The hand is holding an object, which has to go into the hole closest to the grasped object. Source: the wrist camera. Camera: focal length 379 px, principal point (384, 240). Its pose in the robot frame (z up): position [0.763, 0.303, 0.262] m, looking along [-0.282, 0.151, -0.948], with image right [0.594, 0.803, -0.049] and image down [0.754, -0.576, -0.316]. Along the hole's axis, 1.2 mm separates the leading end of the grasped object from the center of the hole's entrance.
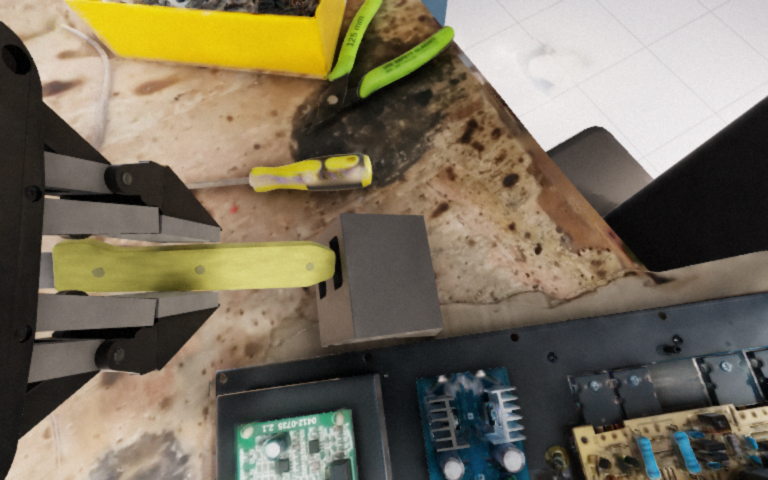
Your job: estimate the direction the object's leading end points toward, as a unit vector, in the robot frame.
[0.42, 0.79, -0.44]
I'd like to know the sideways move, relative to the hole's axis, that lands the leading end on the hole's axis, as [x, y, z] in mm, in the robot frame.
[0.0, 0.1, 0.2]
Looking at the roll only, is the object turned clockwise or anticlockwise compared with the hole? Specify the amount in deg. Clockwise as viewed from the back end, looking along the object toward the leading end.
Clockwise, 29°
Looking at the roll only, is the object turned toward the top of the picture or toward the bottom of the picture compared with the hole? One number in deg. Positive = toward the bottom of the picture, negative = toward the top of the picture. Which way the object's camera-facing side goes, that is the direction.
29
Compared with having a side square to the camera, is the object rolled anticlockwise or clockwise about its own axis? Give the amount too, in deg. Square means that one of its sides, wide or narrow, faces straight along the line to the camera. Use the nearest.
Clockwise, 15°
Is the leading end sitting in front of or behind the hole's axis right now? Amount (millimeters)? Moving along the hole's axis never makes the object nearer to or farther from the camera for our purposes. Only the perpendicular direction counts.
Behind, 0.2 mm
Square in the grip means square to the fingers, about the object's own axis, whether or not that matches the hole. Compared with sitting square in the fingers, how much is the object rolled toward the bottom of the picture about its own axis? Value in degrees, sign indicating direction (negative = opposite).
15
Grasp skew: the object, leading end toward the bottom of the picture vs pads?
No
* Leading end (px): (333, 262)
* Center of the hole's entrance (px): (336, 262)
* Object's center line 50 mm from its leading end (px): (225, 265)
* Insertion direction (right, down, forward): [0.89, -0.01, 0.45]
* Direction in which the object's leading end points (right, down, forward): [0.91, 0.00, 0.42]
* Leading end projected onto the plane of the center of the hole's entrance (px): (335, 262)
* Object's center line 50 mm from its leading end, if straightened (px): (225, 266)
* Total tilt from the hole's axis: 2°
